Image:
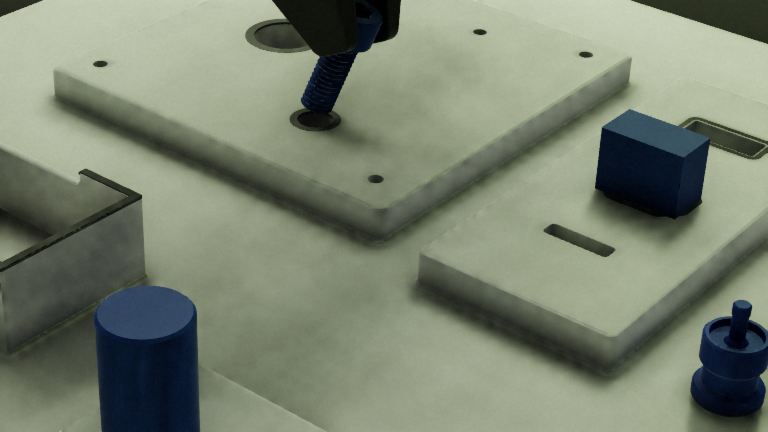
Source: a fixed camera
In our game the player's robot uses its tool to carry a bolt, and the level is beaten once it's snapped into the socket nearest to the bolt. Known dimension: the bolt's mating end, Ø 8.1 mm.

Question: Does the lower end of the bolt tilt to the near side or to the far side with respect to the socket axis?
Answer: far side
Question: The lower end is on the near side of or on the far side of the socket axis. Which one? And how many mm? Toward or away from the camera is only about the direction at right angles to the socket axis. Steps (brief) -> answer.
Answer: Lower end at [316, 105], socket at [315, 119]
Gap along the axis ≈ 3.5 mm
Pushed straight in, it lands at [315, 118]
Its miss has a component of 1.0 px to the far side
Scale that way ≈ 1.89 px/mm
Offset = 1.0 / 1.89 = 0.5 mm
So: far side, 0.5 mm
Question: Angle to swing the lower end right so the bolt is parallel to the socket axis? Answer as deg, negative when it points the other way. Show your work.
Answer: Lower end at [316, 105]
20 mm back along its center line: [345, 38]
If it were straight, that would be at [317, 30]
The difference has a component of 28.4 px right
At about 4.2 px/mm, that's 28.4 / 4.2 = 6.8 mm
Its back end leans asin(6.8 / 20) = 20° that way, so its lower end points left
So: +20
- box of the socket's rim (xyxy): [297, 110, 333, 127]
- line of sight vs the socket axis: 62°
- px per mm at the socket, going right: 4.1
